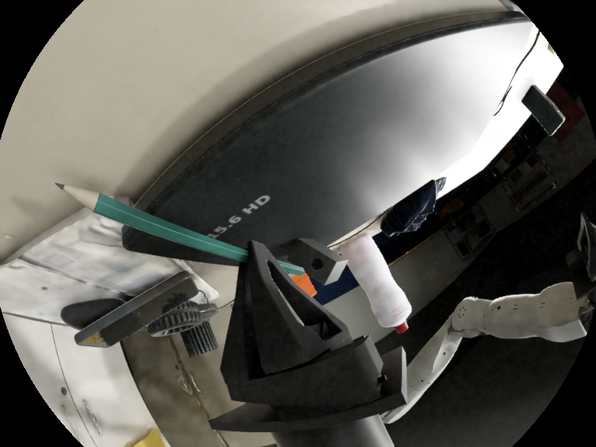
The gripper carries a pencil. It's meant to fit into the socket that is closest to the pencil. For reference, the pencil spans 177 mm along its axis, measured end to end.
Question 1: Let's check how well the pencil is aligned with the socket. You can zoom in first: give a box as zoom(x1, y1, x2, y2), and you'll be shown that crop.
zoom(250, 220, 350, 320)
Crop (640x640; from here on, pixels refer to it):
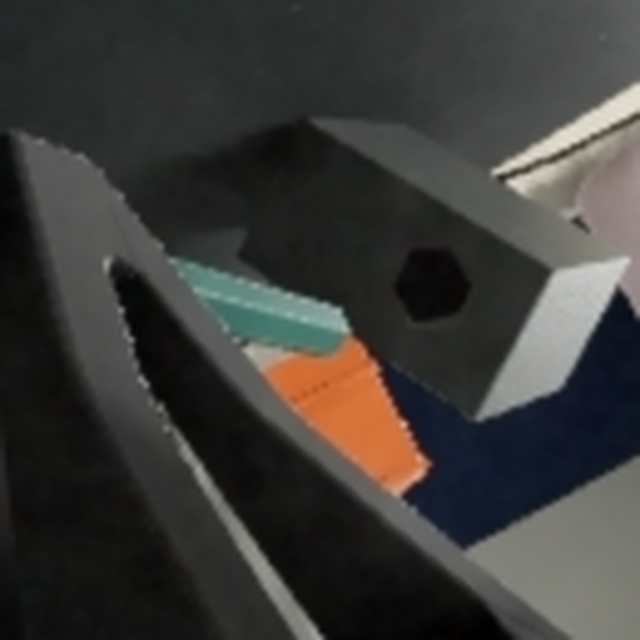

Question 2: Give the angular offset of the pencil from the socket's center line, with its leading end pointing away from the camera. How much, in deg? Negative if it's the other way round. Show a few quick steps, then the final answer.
Leading end at [328, 333]
20 mm back along its center line: [256, 314]
If it were straight, that would be at [246, 348]
The difference has a component of 12.7 px towards the camera
At about 6.72 px/mm, that's 12.7 / 6.72 = 1.9 mm
Its tail end leans asin(1.9 / 20) = 5° that way, so its leading end points away from the camera
Final answer: 5

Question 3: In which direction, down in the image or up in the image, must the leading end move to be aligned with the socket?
up

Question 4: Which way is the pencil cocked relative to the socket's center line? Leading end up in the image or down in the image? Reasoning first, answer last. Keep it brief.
Leading end at [328, 333]
20 mm back along its center line: [256, 314]
If it were straight, that would be at [246, 348]
The difference has a component of 31.6 px up in the image
At about 8.05 px/mm, that's 31.6 / 8.05 = 3.9 mm
Its tail end leans asin(3.9 / 20) = 11° that way, so its leading end points down in the image
Final answer: down

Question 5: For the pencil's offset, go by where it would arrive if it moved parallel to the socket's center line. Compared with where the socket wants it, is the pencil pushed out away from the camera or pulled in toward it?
Pushed out

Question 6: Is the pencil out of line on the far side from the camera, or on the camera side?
On the far side from the camera, 5.0 mm.

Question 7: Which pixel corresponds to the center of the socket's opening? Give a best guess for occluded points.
[431, 286]

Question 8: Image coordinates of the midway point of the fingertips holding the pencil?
[14, 171]

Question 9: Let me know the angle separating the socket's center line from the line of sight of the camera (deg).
26

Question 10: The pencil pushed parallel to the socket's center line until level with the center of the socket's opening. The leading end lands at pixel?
[407, 318]

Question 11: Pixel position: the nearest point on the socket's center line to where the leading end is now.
[354, 299]
